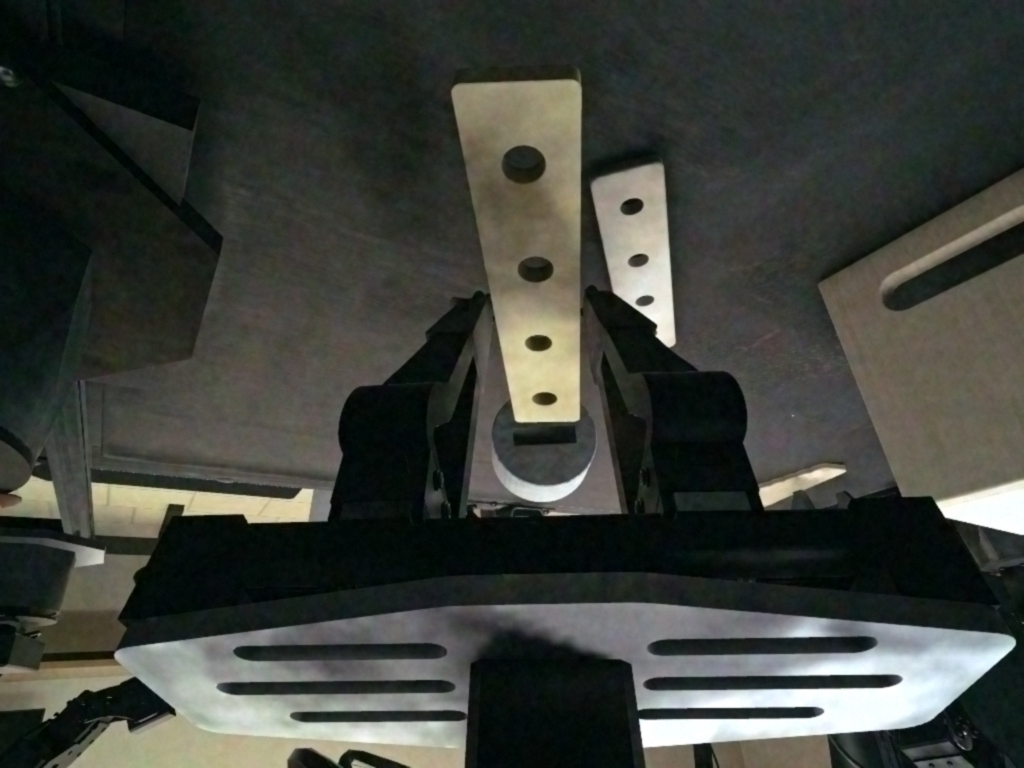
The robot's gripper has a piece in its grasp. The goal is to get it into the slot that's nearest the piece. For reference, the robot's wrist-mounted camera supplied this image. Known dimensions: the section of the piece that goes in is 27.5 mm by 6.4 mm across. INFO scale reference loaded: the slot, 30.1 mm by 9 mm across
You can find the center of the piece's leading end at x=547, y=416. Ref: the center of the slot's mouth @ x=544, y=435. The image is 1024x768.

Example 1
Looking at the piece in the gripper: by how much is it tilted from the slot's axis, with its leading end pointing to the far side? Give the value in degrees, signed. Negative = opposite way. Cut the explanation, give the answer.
-4
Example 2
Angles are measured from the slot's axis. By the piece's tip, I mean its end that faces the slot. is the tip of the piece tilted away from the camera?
no
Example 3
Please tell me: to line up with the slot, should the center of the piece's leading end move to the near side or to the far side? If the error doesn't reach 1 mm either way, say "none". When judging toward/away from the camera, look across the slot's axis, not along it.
far side
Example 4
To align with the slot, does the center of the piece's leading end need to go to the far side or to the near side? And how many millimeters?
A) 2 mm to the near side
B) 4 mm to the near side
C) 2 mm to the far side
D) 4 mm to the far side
D
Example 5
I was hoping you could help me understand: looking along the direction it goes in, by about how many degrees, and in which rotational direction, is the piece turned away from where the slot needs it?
4° clockwise
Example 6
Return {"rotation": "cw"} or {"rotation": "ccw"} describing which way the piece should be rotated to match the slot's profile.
{"rotation": "ccw"}
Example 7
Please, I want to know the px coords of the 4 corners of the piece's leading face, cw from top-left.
x=516, y=410, x=578, y=408, x=579, y=421, x=516, y=423
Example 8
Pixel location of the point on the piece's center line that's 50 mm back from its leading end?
x=542, y=346
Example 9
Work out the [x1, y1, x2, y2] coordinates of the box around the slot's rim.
[512, 425, 576, 445]
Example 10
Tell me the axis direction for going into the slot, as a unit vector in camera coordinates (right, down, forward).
[-0.04, 0.46, 0.89]
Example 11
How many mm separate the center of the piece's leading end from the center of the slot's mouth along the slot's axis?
31 mm
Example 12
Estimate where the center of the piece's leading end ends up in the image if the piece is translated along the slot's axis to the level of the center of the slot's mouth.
x=541, y=443
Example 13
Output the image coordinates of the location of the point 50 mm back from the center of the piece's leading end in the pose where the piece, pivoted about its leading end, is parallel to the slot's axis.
x=560, y=357
